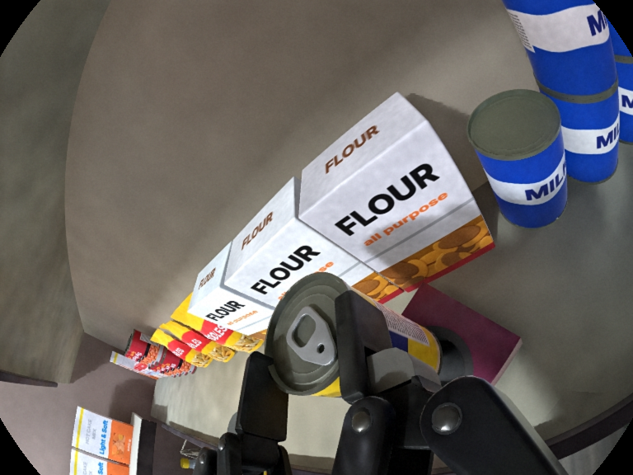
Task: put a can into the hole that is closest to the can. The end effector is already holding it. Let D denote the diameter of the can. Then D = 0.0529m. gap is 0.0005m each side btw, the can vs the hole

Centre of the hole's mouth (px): [424, 373]
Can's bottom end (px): [405, 361]
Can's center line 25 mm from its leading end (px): [386, 356]
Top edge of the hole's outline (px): [433, 334]
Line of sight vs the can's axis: 27°
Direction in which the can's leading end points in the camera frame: [0.70, 0.48, 0.52]
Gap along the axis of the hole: 7.2 mm
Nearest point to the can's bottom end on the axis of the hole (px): [420, 373]
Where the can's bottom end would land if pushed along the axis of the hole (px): [410, 362]
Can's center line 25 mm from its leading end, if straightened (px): [386, 357]

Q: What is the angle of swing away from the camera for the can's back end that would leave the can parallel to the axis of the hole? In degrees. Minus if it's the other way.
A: 1

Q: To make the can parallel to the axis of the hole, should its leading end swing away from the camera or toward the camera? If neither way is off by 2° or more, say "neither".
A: neither

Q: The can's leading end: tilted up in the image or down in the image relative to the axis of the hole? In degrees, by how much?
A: 1° down

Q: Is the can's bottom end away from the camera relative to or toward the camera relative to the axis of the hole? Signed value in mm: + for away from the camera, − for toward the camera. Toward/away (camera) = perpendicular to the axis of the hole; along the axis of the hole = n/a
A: 13.0

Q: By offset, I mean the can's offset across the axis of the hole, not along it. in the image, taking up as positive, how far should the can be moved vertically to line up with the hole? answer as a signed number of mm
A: -5.9 mm
